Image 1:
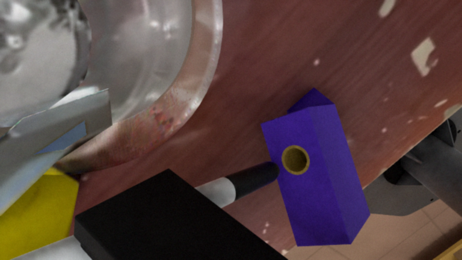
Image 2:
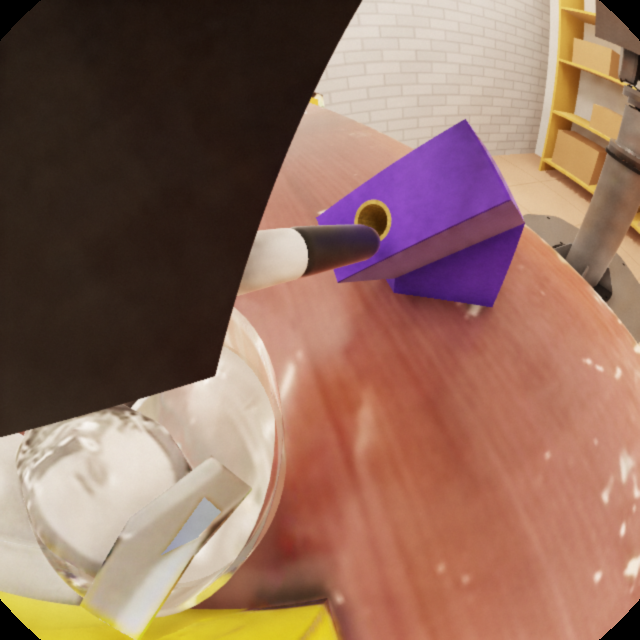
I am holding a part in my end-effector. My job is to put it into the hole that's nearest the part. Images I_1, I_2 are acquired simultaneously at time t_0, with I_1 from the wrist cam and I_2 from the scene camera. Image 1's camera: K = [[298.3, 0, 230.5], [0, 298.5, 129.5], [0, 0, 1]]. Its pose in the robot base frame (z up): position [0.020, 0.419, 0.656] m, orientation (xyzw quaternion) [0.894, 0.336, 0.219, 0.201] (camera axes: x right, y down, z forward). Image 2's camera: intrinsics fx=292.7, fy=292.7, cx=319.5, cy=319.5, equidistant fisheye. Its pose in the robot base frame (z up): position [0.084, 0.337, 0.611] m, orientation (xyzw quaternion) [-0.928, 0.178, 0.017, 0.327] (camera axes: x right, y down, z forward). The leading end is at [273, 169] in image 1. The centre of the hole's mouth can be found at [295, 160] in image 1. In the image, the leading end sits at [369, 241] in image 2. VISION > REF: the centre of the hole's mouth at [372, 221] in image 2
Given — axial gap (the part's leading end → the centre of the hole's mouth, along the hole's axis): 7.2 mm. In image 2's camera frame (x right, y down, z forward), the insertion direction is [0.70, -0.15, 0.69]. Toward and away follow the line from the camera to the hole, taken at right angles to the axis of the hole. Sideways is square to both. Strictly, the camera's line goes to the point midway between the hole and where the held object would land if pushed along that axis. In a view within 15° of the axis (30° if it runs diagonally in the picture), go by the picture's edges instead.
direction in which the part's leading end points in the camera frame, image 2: [0.64, -0.29, 0.72]
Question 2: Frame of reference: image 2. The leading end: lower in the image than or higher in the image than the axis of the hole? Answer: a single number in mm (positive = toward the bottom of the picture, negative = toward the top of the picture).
5.6
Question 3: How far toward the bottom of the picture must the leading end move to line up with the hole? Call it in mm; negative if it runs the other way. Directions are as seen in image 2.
-5.6
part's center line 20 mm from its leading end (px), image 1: [242, 183]
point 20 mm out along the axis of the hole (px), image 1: [273, 169]
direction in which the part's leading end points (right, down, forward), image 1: [0.69, -0.17, 0.70]
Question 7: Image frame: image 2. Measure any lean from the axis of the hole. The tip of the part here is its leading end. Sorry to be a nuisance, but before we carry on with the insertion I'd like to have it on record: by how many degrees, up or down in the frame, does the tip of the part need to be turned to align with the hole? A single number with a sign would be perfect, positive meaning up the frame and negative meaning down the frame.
-6°
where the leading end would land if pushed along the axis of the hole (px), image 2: [383, 243]
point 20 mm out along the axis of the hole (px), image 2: [323, 213]
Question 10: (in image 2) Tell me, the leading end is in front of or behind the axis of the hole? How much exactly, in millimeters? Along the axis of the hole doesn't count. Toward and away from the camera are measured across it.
5.1 mm in front
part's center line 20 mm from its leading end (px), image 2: [320, 248]
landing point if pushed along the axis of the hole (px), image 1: [281, 166]
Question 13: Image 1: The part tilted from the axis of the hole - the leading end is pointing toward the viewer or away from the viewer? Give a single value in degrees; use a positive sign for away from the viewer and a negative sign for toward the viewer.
-9
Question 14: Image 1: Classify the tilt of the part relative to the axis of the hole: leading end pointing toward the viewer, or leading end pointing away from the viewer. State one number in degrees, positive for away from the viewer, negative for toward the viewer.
-9
